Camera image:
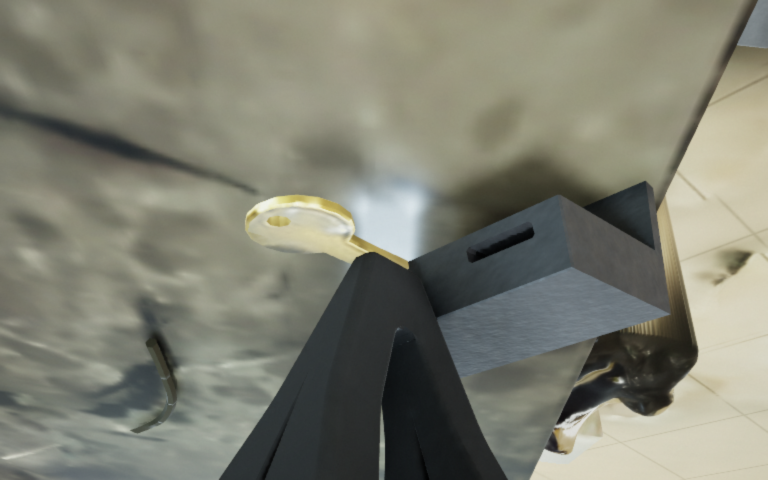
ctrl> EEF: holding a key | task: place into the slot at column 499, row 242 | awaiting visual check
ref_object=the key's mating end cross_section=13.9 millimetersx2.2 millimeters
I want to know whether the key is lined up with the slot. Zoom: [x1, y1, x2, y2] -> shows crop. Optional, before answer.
[180, 50, 580, 450]
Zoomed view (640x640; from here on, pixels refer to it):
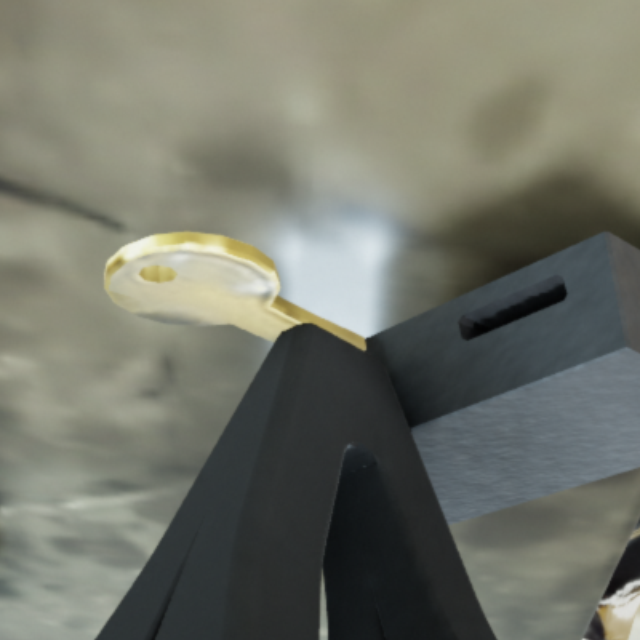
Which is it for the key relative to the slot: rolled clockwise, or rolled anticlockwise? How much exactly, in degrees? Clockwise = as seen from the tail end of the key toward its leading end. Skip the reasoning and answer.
clockwise, 1°
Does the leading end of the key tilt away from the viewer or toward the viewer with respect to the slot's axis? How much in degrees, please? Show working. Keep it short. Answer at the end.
Leading end at (348, 352)
30 mm back along its center line: (158, 267)
If it were straight, that would be at (156, 282)
The difference has a component of 3.9 px away from the viewer
At about 5.3 px/mm, that's 3.9 / 5.3 = 0.7 mm
Its tail end leans asin(0.7 / 30) = 1° that way, so its leading end points toward the viewer
Answer: toward, 1°
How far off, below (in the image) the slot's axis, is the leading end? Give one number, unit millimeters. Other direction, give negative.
12.1
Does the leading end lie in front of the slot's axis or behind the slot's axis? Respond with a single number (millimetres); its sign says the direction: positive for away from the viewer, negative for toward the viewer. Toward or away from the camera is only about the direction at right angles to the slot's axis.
16.9
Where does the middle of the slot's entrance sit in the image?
(510, 308)
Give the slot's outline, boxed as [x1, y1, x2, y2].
[457, 271, 568, 343]
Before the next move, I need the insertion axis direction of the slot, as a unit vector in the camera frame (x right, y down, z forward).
[0.69, 0.28, 0.67]
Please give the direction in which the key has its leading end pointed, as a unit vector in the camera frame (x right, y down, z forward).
[0.69, 0.33, 0.65]
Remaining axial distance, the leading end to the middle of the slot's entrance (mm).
5.1 mm
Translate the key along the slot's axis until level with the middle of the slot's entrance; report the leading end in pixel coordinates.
(376, 362)
